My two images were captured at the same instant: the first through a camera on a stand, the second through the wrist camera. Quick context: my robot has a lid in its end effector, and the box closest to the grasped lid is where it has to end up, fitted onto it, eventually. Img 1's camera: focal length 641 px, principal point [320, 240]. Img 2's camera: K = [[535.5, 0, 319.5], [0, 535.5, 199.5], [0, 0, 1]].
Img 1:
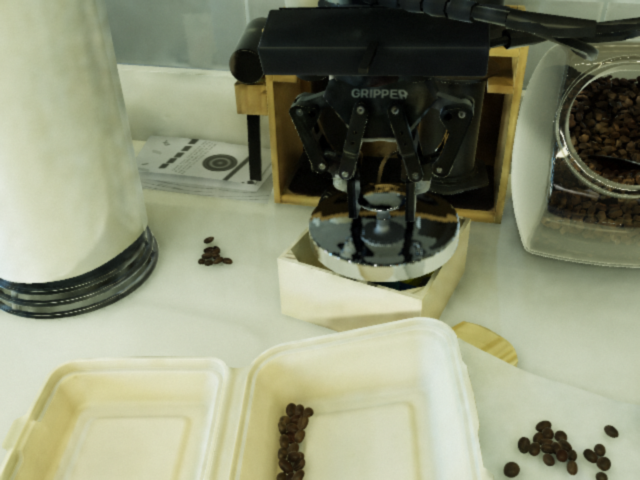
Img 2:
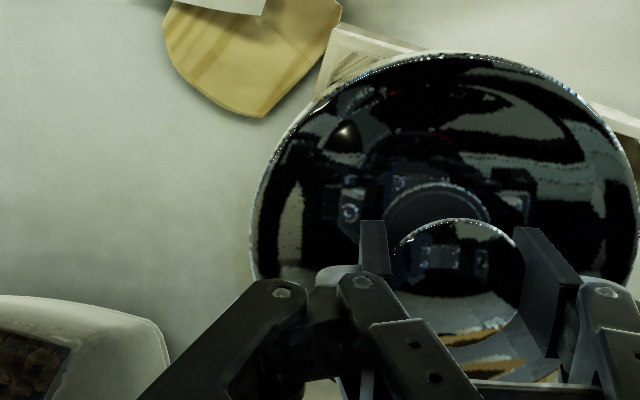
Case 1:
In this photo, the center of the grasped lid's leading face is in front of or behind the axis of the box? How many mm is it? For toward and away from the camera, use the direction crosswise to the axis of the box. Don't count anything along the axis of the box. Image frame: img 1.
In front, 12.3 mm
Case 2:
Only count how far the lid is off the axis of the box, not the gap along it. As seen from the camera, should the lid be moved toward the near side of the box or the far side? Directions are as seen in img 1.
far
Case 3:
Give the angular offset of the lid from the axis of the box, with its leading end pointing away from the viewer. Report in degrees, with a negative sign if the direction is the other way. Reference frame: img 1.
1
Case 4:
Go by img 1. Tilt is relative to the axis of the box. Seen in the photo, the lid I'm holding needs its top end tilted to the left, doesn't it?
No
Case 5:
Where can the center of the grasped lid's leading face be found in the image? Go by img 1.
[383, 235]
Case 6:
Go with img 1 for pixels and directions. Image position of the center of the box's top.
[377, 237]
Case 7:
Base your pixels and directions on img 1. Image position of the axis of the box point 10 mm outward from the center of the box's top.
[378, 228]
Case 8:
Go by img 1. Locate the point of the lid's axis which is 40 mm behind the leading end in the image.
[382, 196]
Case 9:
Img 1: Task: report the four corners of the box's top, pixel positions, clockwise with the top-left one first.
[342, 188], [471, 218], [423, 301], [276, 258]
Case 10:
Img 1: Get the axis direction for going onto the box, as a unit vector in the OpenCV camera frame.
[0.02, 0.82, 0.57]
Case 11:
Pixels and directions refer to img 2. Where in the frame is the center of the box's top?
[442, 250]
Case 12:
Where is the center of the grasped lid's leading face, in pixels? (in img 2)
[432, 233]
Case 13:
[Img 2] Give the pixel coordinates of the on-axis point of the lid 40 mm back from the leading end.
[453, 287]
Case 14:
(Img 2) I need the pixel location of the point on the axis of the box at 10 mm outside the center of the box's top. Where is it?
[445, 262]
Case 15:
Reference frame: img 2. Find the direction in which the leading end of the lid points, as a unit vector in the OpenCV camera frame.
[0.05, -0.33, 0.94]
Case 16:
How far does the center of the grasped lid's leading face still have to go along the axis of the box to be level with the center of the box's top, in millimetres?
10.7 mm
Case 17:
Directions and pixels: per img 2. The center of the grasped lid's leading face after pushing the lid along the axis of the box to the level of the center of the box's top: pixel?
[429, 221]
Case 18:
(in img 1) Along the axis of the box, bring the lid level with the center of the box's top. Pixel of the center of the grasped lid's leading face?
[382, 245]
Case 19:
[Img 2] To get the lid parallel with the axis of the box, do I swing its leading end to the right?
Yes
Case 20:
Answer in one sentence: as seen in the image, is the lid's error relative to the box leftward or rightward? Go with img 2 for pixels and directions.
Its error is leftward.
